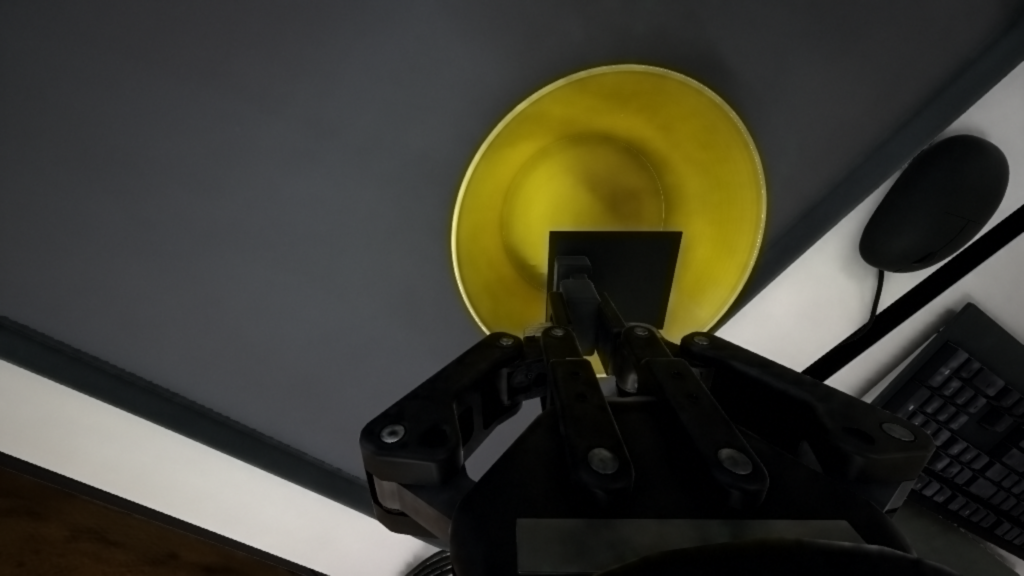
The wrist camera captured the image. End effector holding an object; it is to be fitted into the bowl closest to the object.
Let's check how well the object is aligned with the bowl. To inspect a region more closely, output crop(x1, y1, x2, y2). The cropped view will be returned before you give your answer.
crop(340, 0, 880, 540)
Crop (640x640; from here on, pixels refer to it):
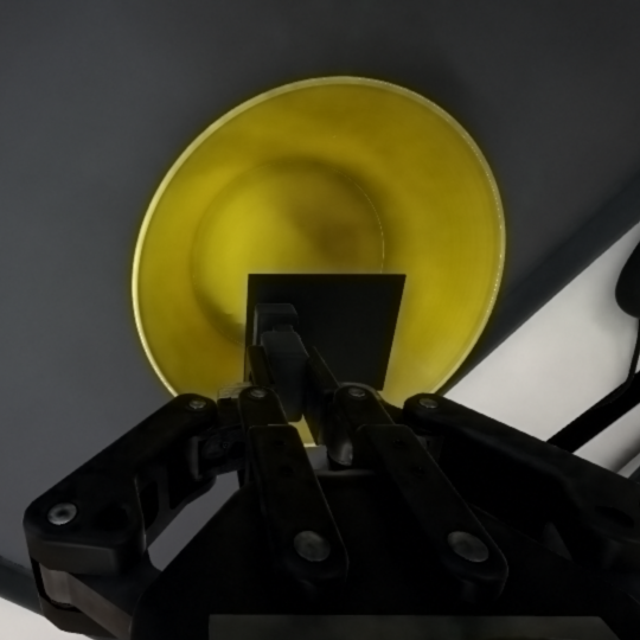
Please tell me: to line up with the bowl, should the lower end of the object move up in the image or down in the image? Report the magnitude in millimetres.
19 mm up
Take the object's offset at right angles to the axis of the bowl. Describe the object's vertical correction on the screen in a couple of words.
Move it up
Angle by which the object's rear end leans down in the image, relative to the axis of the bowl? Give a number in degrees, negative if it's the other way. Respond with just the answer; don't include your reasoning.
2
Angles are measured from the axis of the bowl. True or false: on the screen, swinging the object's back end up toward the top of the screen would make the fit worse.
False
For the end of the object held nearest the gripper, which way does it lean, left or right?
left
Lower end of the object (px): (318, 334)
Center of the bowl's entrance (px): (321, 294)
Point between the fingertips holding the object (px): (279, 367)
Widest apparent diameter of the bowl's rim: 382 px
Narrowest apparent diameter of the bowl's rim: 337 px
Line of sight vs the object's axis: 28°
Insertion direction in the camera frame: [-0.06, -0.39, 0.92]
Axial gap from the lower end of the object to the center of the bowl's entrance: 4 mm
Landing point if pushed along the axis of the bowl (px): (316, 331)
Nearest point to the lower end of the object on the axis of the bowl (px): (323, 296)
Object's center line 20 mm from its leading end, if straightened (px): (332, 352)
